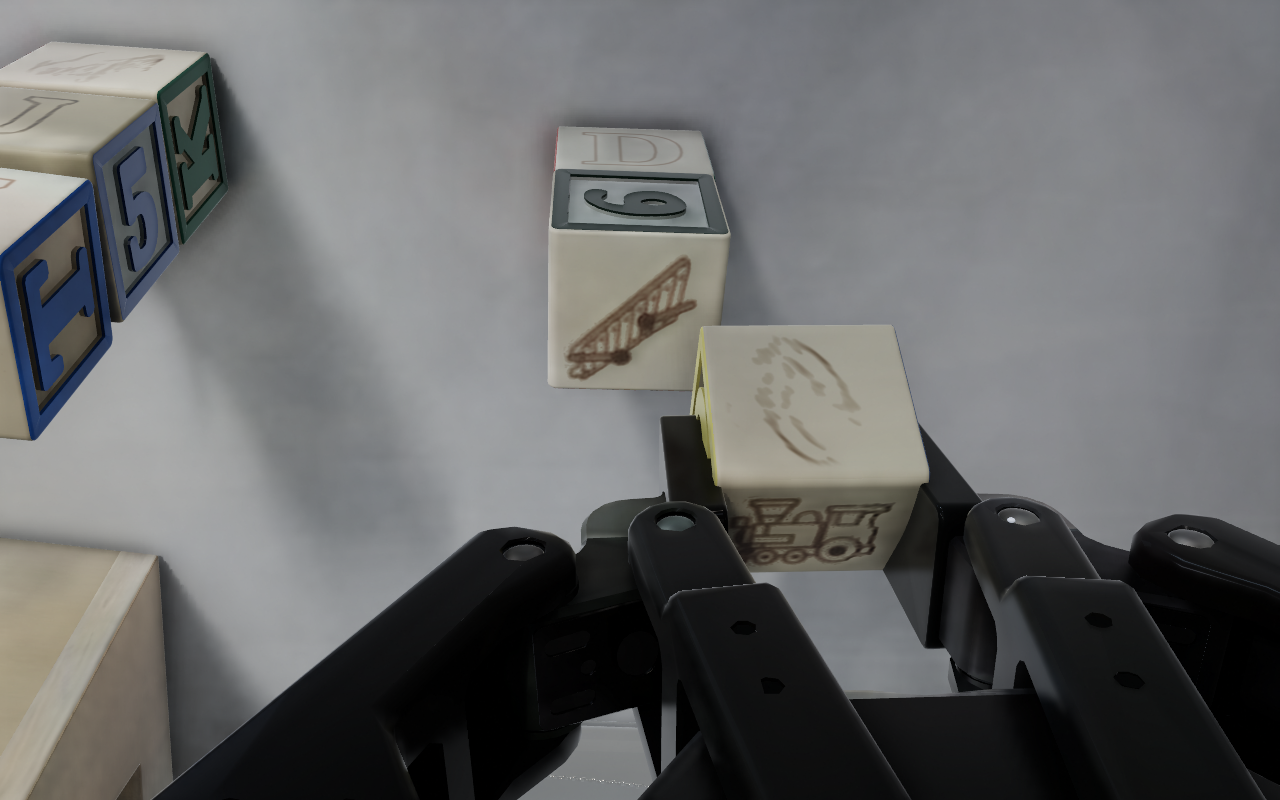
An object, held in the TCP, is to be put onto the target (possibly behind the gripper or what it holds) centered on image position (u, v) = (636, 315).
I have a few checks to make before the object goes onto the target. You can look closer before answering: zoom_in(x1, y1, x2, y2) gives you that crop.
zoom_in(410, 20, 1160, 770)
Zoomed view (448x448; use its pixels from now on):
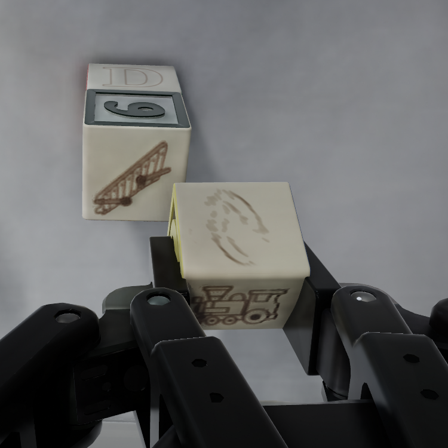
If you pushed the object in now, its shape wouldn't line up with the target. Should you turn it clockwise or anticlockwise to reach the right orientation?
Turn it clockwise.
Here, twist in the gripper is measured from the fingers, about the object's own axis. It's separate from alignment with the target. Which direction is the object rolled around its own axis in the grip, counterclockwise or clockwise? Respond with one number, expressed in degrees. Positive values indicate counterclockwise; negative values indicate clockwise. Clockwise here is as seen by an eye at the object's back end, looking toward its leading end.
-1
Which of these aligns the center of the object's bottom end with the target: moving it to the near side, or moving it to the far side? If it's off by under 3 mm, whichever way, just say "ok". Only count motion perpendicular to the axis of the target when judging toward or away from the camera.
near side
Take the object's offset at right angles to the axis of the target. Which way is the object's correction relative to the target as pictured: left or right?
Left
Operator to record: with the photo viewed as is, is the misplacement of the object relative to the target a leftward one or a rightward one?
Rightward
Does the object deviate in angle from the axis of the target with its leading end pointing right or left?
right
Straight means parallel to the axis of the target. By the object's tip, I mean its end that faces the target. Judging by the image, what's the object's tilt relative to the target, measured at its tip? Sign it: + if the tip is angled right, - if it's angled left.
4°
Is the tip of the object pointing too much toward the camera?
Yes
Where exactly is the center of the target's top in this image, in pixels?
[135, 176]
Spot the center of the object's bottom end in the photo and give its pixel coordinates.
[223, 213]
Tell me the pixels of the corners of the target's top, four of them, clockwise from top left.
[82, 124], [192, 128], [182, 223], [82, 221]
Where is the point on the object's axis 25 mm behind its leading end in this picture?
[235, 291]
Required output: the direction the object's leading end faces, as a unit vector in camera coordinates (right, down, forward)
[-0.04, -0.80, 0.60]
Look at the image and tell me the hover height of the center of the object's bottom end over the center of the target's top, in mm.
12 mm
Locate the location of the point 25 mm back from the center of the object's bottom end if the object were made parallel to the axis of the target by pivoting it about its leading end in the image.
[240, 266]
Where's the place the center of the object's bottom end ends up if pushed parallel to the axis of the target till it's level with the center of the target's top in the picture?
[216, 191]
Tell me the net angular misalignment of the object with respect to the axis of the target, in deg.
21°
